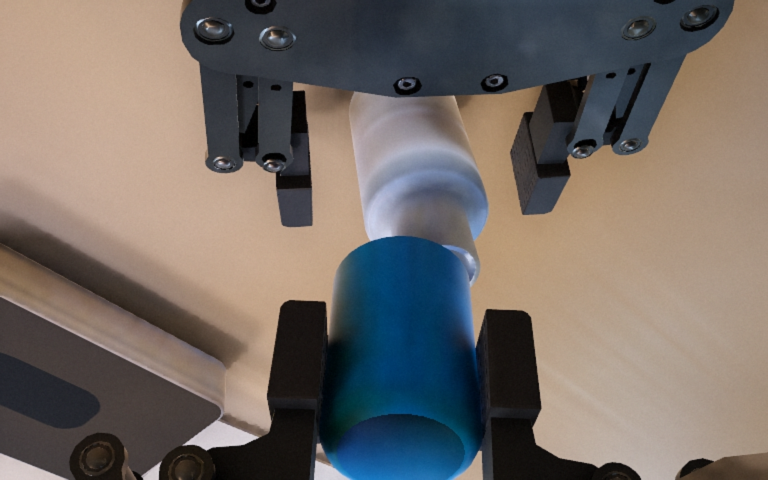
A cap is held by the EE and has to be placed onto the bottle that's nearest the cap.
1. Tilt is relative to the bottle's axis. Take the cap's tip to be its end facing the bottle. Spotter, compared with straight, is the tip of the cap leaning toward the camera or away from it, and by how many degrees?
Away from the camera, 2°
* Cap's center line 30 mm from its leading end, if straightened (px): (424, 416)
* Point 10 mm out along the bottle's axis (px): (448, 309)
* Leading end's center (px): (401, 288)
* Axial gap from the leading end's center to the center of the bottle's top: 3 mm
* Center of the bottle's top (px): (439, 272)

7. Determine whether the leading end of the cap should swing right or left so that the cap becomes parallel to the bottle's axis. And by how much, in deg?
Left, 7°
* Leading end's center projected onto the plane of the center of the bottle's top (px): (399, 275)
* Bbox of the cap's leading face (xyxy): [333, 236, 469, 334]
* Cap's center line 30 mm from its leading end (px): (400, 415)

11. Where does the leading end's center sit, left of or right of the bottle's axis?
Left

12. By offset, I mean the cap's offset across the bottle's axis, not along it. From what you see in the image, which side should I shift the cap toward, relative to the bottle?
The right
